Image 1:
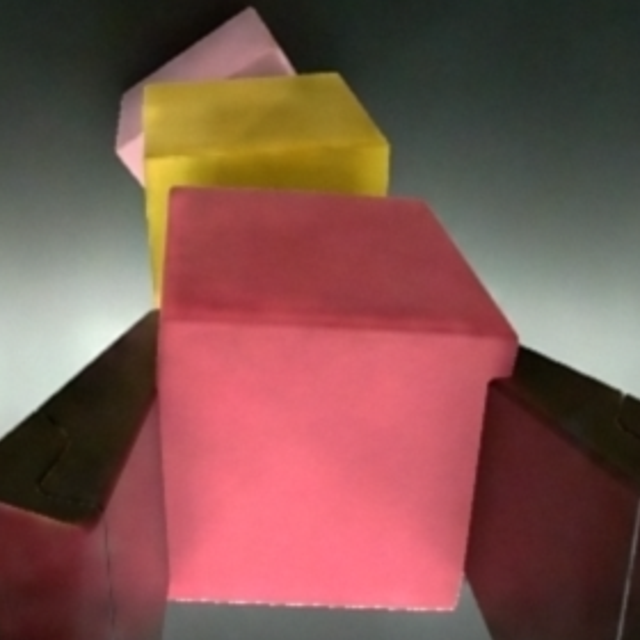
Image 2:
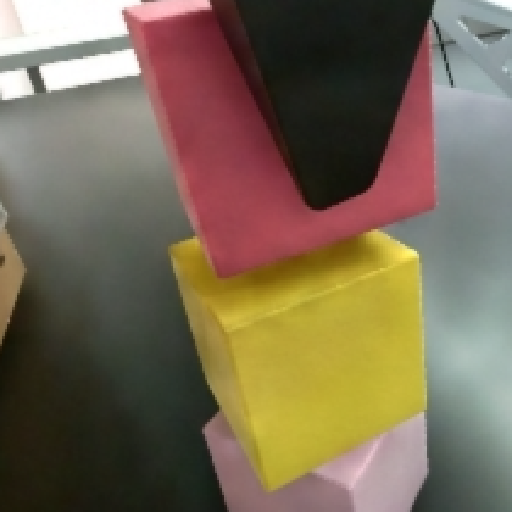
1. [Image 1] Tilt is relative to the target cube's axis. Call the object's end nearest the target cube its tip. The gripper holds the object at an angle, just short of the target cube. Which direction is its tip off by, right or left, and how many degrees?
Right, 2 degrees
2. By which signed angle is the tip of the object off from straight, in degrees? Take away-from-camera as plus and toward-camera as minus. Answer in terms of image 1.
+3°
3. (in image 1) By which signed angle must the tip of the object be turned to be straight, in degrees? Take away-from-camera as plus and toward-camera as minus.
-3°
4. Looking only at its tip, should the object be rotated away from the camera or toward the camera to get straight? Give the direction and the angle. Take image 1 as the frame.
Toward the camera, 3°
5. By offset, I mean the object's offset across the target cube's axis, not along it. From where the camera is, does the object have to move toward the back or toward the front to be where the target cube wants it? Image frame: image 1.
front
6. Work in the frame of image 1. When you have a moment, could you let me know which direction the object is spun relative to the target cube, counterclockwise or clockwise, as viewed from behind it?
Clockwise
